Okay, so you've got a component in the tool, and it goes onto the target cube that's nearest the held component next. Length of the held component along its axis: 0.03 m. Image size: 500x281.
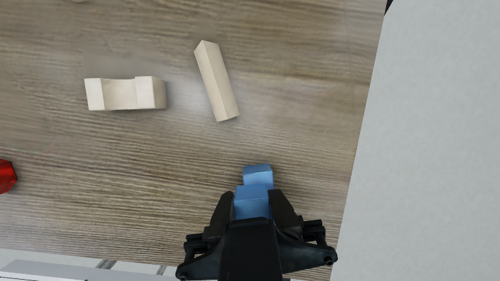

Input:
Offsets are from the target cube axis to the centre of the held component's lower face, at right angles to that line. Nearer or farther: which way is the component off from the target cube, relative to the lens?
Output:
Farther
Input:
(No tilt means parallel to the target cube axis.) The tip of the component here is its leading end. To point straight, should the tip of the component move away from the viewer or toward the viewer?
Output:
away
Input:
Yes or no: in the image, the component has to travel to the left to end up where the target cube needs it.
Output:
No
